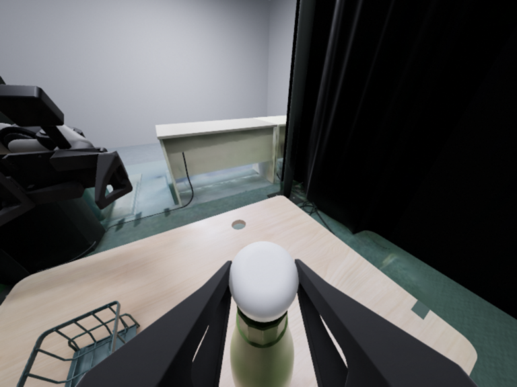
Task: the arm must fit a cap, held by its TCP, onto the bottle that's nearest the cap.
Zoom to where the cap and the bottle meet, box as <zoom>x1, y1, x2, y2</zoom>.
<zoom>180, 220, 330, 370</zoom>
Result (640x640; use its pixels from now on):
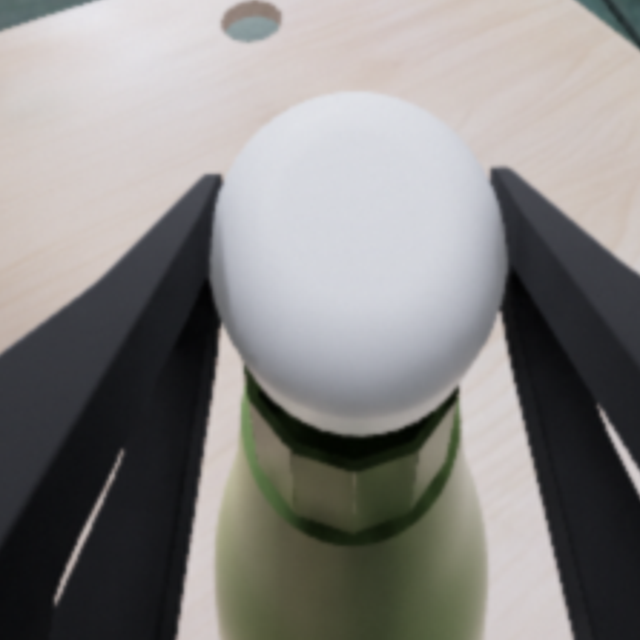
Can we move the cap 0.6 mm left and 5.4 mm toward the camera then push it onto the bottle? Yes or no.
No. Swing the cap's rear end 15° away from the camera, pivoting on its lower end. Then make that move, and slide it straight on.
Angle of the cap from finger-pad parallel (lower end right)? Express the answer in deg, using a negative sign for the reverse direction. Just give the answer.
-1
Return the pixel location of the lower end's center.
(356, 271)
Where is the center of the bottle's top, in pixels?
(351, 333)
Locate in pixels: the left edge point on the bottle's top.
(239, 326)
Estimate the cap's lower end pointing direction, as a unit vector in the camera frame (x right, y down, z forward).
[0.01, 0.68, 0.73]
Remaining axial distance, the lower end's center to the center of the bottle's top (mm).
8.9 mm
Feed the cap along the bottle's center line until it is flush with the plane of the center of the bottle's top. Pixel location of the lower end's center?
(355, 300)
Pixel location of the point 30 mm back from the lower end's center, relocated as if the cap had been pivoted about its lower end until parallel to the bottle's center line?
(360, 156)
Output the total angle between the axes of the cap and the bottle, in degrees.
15°
